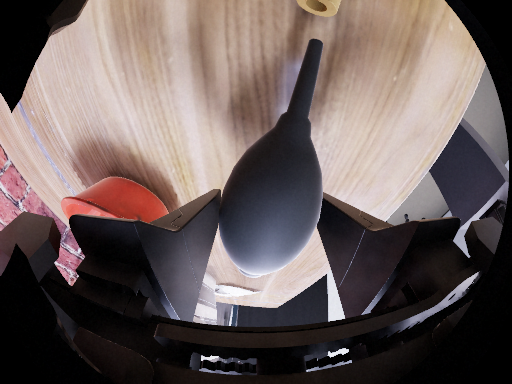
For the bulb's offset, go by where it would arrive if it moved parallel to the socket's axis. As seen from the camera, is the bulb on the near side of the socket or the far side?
far
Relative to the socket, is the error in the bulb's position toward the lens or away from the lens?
Away from the lens
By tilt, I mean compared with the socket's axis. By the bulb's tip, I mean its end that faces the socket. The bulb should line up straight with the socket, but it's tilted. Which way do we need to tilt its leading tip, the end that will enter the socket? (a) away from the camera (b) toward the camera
a
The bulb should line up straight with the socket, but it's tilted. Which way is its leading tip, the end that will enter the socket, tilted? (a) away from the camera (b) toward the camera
b
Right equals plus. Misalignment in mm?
5.5 mm
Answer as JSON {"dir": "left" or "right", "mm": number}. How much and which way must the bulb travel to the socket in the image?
{"dir": "left", "mm": 5.5}
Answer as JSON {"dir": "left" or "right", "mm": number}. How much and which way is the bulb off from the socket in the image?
{"dir": "right", "mm": 5.5}
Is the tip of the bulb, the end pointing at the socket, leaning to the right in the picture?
No
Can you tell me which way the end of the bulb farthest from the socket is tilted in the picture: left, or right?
Right
